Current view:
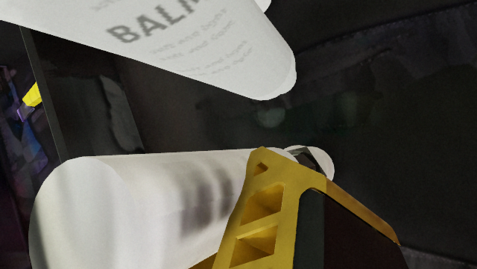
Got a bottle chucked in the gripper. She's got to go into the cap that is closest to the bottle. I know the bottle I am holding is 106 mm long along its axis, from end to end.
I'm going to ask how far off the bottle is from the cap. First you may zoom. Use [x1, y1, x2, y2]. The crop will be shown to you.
[230, 110, 360, 240]
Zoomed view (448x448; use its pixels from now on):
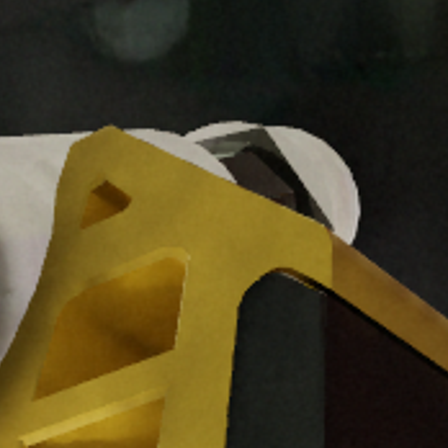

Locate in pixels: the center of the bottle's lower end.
[231, 221]

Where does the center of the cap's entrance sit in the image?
[234, 220]

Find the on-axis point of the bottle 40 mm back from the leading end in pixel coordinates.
[70, 271]

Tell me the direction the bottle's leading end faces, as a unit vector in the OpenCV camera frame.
[0.50, -0.03, 0.86]

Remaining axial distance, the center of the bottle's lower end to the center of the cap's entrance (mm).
Hard to tell when looking along the axis: probably 0 to 12 mm. A side view would help.

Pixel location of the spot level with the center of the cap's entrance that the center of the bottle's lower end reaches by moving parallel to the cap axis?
[234, 220]

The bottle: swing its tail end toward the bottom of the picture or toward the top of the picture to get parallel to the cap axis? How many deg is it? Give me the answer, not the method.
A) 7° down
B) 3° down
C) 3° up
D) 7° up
C

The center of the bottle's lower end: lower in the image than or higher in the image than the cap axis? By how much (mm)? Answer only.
0.0 mm

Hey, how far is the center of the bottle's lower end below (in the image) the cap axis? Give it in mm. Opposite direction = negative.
0.0

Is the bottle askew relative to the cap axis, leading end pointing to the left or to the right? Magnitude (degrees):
right, 8°

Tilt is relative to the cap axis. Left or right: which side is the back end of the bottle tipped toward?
Left
